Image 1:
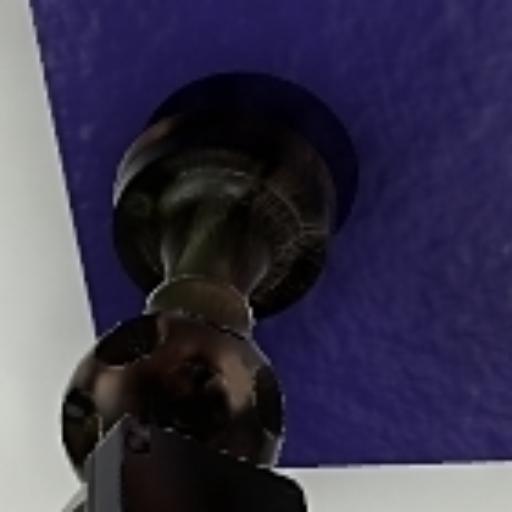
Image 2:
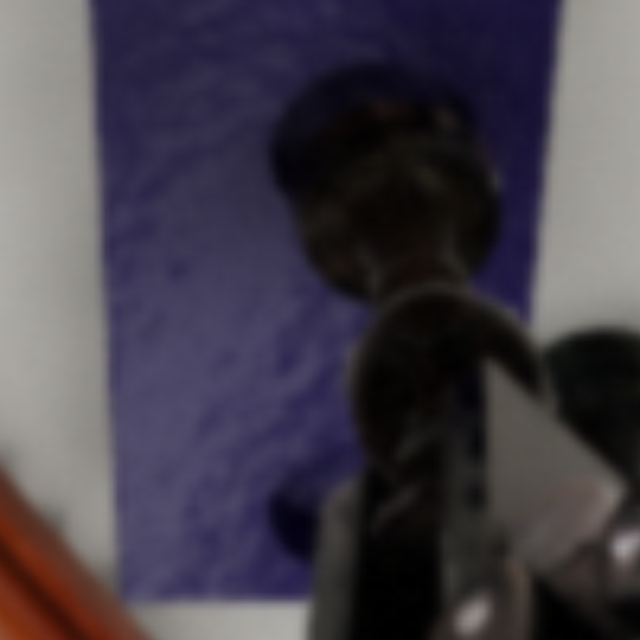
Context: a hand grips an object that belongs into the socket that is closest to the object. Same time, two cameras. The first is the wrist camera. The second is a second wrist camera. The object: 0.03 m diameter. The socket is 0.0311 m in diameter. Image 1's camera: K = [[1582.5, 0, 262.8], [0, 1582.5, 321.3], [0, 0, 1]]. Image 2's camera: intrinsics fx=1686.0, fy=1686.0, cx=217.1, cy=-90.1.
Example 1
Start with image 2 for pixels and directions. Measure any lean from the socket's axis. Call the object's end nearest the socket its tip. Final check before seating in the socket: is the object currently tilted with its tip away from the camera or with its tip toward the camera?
It is tilted with its tip 5° away from the camera.

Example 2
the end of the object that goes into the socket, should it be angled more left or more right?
right

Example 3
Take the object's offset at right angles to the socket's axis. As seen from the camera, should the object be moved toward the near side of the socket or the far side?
near

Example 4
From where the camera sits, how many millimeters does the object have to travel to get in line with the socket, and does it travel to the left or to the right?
2 mm, to the left

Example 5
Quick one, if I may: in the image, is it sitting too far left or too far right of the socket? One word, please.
right

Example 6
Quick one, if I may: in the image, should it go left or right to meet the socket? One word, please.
left
